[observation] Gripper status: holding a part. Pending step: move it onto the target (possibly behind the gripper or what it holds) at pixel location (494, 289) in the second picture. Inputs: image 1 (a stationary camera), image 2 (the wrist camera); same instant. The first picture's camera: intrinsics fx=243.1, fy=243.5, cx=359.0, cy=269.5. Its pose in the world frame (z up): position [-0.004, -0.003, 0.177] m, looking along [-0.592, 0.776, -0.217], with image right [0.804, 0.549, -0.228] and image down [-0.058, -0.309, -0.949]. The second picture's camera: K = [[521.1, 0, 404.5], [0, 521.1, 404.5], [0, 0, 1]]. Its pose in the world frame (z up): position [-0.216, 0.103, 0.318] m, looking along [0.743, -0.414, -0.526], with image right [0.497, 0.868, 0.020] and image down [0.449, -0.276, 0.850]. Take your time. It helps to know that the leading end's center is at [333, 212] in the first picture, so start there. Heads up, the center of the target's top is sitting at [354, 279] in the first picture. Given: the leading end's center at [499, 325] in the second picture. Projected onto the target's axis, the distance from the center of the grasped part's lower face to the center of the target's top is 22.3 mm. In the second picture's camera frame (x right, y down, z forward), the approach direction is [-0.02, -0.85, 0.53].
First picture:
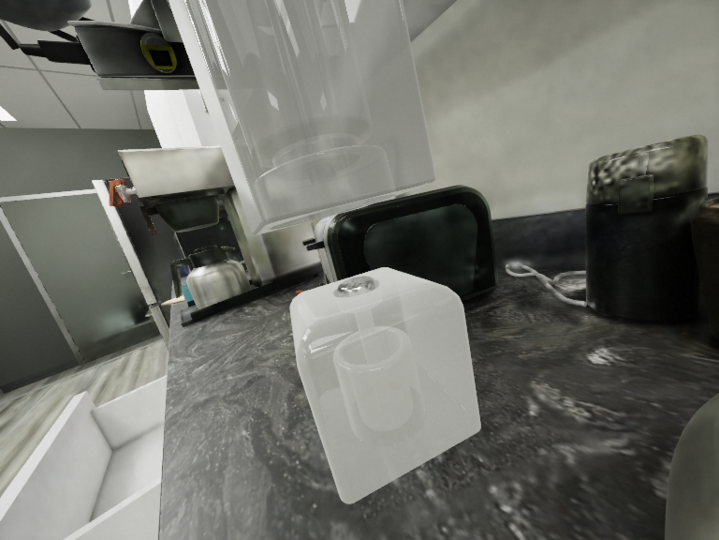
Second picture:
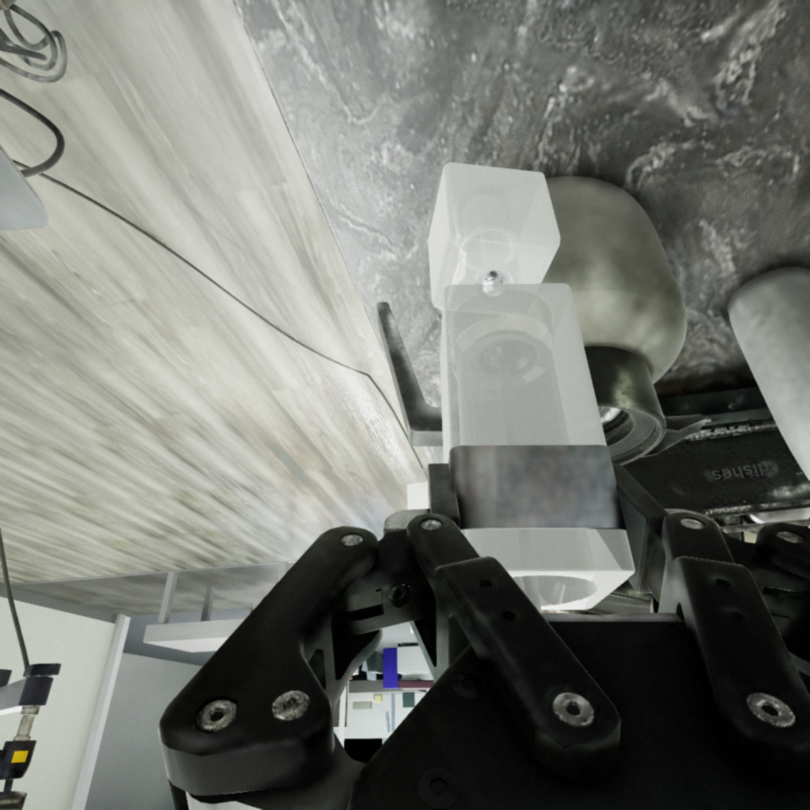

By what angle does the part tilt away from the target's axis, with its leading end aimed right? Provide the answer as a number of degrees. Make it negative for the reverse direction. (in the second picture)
1
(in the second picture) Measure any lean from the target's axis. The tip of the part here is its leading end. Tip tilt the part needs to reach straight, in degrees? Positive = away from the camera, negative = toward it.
-2°
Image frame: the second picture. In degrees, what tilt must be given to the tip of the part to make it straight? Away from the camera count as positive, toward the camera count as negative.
-2°
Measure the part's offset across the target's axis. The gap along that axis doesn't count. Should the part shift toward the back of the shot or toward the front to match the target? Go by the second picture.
Toward the back
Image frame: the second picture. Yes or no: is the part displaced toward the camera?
Yes
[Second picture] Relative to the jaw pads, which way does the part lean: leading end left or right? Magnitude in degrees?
0 deg
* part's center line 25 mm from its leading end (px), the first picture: [309, 128]
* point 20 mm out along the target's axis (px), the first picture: [339, 218]
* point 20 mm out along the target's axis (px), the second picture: [499, 324]
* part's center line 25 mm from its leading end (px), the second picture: [505, 375]
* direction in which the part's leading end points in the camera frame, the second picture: [0.01, -0.84, 0.55]
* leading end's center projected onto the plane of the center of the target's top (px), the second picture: [493, 285]
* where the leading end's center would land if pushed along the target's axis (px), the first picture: [349, 279]
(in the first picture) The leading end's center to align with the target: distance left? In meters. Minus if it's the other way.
-0.002
